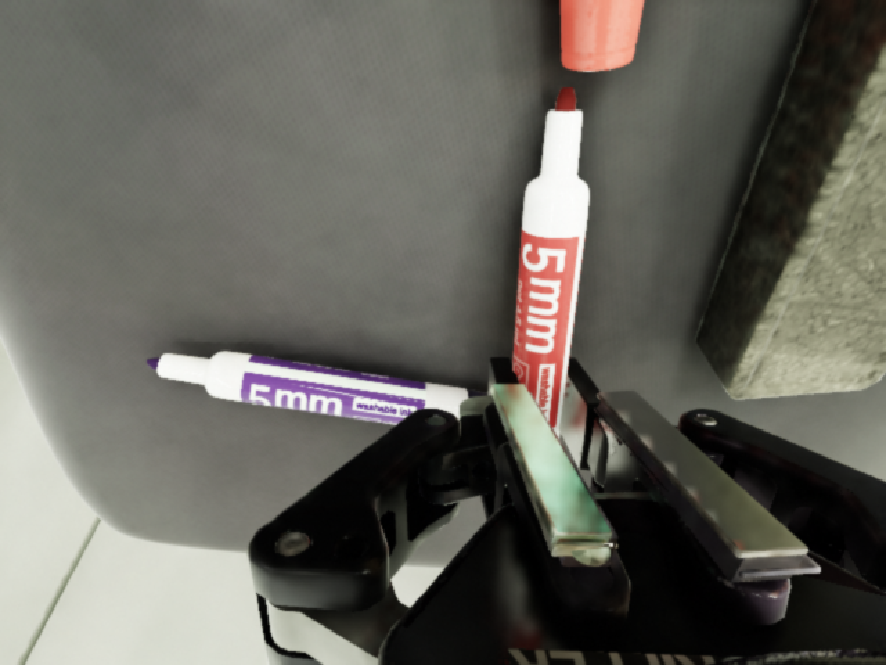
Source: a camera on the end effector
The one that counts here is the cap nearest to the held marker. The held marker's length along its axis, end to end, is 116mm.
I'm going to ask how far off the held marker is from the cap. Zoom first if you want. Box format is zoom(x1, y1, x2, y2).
zoom(510, 20, 720, 230)
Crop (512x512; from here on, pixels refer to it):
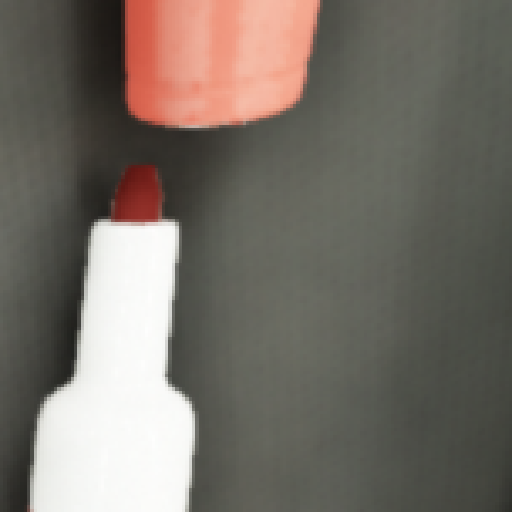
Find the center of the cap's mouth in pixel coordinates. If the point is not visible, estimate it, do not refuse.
[212, 103]
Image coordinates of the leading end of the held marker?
[140, 166]
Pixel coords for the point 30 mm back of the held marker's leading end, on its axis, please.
[111, 464]
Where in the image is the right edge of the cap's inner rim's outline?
[289, 97]
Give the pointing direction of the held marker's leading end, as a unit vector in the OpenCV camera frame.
[-0.01, -0.88, -0.48]
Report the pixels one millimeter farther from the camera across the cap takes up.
2.9
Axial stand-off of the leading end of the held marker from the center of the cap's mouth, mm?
6.3 mm
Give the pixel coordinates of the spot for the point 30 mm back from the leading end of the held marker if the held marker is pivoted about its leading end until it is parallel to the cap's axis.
[128, 441]
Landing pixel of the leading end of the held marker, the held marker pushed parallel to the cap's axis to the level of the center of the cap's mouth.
[143, 96]
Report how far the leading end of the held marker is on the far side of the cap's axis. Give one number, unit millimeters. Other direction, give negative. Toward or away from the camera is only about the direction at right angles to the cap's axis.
4.2
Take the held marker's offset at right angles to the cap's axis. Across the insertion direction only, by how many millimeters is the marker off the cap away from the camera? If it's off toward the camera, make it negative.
+4.2 mm
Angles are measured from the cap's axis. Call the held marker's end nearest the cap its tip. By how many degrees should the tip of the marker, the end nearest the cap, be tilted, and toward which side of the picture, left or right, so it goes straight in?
3° to the left
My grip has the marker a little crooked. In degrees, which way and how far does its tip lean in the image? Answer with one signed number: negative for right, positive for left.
-3°
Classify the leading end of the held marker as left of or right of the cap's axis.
Left
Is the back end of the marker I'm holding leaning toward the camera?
Yes.
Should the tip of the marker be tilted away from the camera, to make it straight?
No
